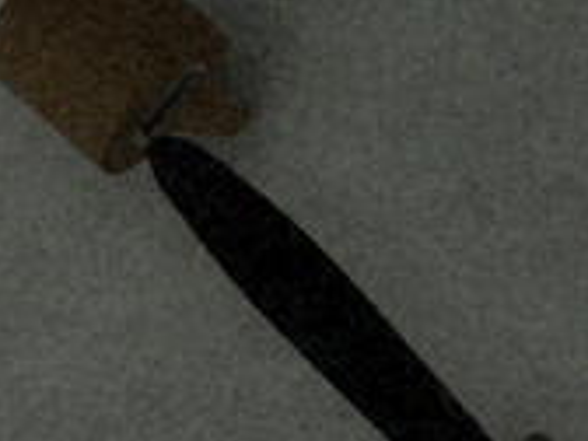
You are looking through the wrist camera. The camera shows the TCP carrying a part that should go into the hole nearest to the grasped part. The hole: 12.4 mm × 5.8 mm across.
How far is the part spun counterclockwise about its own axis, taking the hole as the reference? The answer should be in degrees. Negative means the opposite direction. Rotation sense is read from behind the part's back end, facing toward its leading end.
+18
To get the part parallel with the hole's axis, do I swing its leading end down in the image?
Yes
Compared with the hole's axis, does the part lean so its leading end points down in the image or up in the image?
Up
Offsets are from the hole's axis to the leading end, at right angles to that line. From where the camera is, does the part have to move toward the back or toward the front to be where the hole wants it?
back
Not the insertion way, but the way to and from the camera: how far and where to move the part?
4.3 mm farther from the camera
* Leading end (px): x=152, y=141
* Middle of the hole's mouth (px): x=167, y=104
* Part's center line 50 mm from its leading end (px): x=394, y=384
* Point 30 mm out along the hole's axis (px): x=315, y=231
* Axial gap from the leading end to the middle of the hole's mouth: 3.5 mm
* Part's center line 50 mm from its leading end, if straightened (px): x=411, y=366
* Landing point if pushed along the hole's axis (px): x=135, y=127
